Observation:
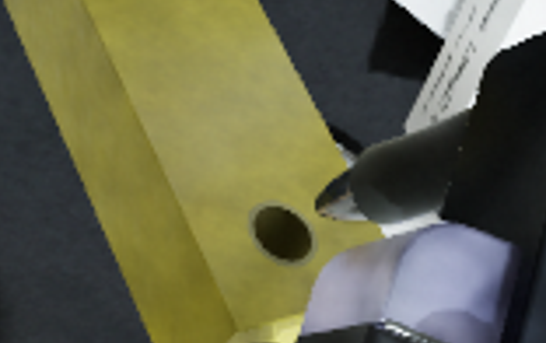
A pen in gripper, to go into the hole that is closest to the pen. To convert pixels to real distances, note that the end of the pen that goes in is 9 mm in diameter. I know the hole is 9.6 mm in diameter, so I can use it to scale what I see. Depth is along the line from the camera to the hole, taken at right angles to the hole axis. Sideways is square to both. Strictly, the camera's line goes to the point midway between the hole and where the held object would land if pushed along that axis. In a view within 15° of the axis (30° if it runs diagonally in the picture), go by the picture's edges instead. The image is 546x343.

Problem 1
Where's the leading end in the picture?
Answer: (325, 205)
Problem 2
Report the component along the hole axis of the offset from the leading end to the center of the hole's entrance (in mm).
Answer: 7 mm
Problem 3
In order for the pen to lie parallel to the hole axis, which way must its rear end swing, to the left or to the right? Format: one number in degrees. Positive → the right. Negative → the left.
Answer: -14
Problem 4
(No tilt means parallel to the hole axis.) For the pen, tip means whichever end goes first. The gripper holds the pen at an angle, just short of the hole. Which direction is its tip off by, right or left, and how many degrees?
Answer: Left, 14 degrees
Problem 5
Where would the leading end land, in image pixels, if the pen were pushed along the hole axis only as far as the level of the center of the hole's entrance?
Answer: (303, 230)
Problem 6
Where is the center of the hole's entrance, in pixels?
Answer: (282, 233)
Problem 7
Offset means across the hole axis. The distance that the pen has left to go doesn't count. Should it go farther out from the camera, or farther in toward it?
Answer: Farther in toward the camera, 3 mm.
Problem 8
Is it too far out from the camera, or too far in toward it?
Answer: Too far out from the camera, 3 mm.
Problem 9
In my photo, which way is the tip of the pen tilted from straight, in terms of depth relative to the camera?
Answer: Away from the camera
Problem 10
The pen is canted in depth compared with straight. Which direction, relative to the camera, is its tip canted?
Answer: Away from the camera
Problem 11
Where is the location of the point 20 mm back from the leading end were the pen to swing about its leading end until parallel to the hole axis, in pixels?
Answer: (396, 123)
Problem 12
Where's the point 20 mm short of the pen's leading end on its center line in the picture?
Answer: (392, 181)
